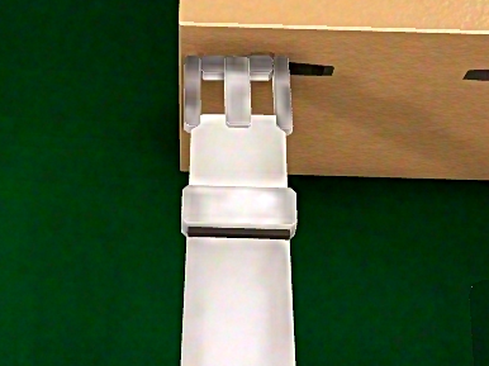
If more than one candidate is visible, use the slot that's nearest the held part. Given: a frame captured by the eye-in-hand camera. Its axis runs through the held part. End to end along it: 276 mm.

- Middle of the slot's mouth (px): [270, 67]
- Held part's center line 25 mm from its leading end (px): [234, 160]
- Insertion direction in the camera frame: [0.03, -0.92, 0.39]
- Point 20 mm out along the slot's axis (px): [270, 157]
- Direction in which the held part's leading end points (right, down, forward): [0.04, -0.84, 0.55]
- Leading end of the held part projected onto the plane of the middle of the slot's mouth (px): [237, 47]
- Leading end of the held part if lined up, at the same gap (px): [270, 75]
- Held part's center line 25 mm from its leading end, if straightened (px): [235, 172]

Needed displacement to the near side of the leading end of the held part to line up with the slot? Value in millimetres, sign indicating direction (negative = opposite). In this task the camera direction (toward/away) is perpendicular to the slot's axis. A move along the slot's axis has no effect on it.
-8.4

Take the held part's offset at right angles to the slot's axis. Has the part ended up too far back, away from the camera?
No

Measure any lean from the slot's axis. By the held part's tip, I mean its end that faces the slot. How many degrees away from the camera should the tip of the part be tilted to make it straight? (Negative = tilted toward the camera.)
-10°

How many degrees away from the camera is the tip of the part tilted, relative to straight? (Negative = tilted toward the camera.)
10°
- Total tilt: 10°
